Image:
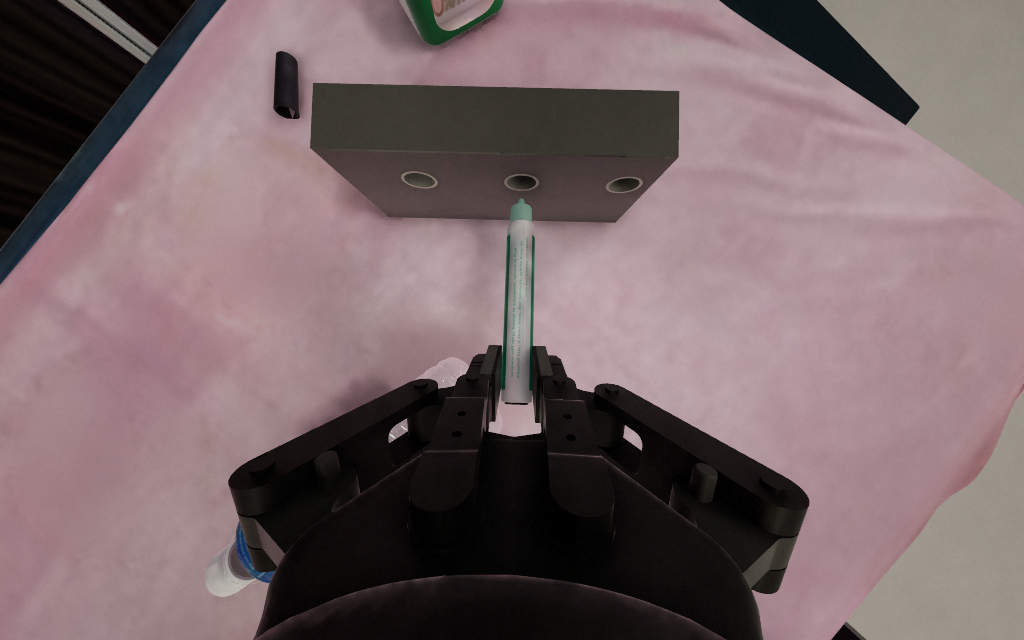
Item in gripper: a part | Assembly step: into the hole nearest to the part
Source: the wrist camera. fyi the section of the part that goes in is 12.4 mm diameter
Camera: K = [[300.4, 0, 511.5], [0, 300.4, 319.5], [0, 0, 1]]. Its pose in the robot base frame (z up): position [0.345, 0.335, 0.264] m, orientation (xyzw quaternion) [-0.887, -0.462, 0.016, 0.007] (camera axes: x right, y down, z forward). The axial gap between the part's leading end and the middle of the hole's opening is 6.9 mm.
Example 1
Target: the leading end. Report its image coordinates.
(521, 198)
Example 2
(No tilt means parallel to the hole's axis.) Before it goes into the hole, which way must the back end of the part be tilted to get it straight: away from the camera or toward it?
The back end must be tilted 12.5° away from the camera.
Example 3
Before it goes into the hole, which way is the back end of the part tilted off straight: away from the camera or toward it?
The back end is tilted 12.5° toward the camera.
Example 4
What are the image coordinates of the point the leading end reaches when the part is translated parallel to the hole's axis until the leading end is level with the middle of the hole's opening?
(521, 187)
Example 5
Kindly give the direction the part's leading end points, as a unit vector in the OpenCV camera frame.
[0.03, -0.97, 0.24]
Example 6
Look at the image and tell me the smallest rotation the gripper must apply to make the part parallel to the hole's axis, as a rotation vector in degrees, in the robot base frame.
[7, 10, 0]
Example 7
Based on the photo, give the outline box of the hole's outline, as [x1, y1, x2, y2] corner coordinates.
[506, 175, 536, 189]
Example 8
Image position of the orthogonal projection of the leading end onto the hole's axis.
(521, 194)
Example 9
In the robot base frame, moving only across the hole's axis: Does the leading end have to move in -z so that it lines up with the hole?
No
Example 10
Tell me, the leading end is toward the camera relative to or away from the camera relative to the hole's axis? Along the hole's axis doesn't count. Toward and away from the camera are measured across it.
Away
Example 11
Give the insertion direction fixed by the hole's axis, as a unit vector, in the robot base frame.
[-0.80, 0.59, 0.00]
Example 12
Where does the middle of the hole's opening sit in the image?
(521, 182)
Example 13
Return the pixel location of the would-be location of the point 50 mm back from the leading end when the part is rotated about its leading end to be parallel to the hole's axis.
(519, 281)
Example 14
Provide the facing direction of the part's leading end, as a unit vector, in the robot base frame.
[-0.78, 0.58, -0.22]
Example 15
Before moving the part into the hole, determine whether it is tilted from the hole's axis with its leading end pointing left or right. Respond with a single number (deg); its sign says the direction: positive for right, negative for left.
0.0
